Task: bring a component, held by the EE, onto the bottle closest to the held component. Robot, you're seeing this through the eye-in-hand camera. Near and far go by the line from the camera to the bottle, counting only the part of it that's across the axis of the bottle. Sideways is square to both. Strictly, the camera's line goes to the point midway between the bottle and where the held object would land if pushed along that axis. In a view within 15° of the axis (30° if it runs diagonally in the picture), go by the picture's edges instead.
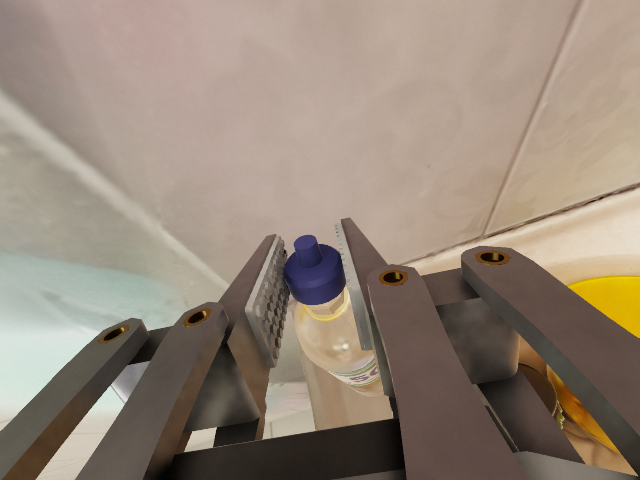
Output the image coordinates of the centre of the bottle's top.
(321, 289)
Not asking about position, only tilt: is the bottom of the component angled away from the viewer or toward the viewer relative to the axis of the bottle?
Toward
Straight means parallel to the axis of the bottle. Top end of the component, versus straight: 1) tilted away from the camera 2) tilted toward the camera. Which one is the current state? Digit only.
1
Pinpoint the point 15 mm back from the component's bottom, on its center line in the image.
(309, 255)
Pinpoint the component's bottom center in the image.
(317, 281)
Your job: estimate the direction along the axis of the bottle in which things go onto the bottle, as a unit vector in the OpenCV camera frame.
[0.27, 0.58, 0.77]
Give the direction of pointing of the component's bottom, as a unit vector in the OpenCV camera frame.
[0.22, 0.78, 0.59]
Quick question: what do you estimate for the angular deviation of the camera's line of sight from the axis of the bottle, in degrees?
29.7
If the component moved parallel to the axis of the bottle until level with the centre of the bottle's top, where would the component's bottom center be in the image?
(322, 288)
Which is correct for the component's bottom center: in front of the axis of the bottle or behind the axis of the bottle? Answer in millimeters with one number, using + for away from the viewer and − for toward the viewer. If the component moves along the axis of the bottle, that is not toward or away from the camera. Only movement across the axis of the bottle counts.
0.3
